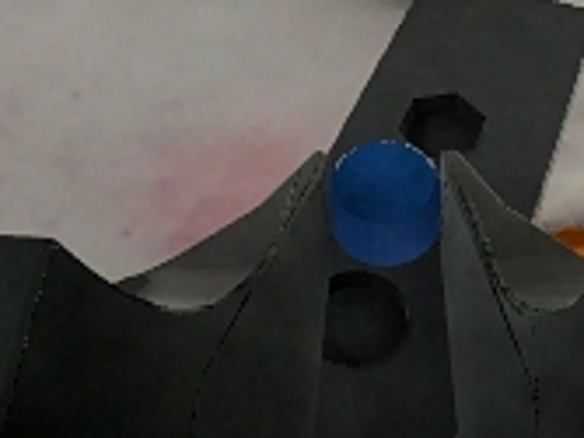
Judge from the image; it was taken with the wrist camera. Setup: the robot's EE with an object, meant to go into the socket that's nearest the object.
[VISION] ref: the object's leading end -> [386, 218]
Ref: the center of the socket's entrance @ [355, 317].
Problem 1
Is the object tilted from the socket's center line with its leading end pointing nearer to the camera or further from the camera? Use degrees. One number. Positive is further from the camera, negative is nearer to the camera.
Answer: 0
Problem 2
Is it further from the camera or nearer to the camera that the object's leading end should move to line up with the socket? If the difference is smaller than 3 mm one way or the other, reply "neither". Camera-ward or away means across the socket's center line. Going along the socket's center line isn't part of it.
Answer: nearer
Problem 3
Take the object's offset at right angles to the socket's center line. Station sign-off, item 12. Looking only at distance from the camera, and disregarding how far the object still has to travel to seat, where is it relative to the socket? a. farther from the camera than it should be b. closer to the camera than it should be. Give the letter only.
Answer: a
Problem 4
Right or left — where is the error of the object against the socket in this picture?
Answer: Right
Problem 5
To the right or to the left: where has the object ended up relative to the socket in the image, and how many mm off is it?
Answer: To the right, 9.2 mm
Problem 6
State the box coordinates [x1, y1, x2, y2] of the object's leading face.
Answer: [332, 174, 441, 265]
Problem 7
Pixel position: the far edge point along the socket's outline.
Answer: [349, 271]
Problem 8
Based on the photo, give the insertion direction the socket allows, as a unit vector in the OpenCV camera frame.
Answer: [-0.01, 0.66, 0.76]
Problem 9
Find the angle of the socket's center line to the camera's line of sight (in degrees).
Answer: 27°
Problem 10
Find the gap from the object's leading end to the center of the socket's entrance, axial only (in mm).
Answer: 27.2 mm
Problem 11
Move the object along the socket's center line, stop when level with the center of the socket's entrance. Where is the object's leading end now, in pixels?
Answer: [392, 285]
